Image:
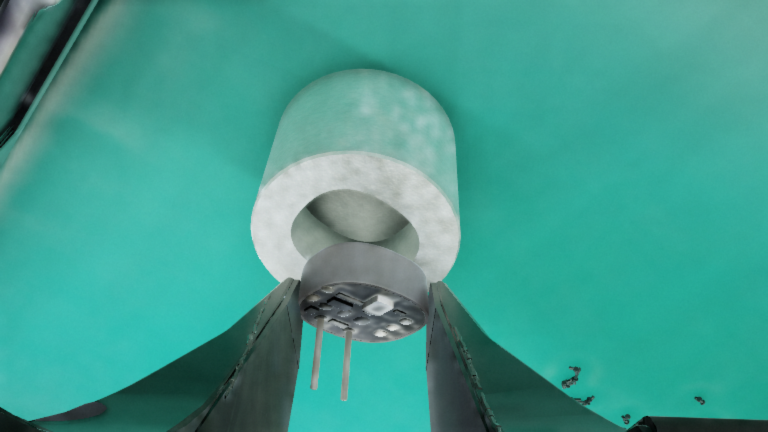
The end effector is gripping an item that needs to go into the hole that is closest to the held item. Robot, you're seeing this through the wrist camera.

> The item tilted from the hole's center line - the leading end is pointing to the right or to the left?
left
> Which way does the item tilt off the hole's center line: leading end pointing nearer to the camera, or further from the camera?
nearer
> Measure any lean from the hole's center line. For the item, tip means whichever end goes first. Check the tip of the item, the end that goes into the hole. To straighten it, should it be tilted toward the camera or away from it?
Away from it
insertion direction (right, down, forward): [0.05, -0.63, 0.78]
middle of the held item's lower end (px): (365, 272)
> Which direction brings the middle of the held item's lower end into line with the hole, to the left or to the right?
left
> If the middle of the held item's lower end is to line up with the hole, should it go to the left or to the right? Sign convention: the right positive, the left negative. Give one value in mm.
-3.0
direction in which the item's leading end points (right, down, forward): [0.04, -0.82, 0.57]
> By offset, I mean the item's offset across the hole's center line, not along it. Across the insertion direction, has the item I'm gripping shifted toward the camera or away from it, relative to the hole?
It has shifted away from the camera.
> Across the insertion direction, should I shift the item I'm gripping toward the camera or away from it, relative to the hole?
I should shift it toward the camera.
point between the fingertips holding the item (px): (363, 273)
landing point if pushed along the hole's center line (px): (367, 249)
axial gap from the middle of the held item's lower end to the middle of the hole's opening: 7.4 mm
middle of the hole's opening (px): (355, 239)
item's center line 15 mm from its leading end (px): (361, 335)
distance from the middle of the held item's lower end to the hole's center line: 4.0 mm
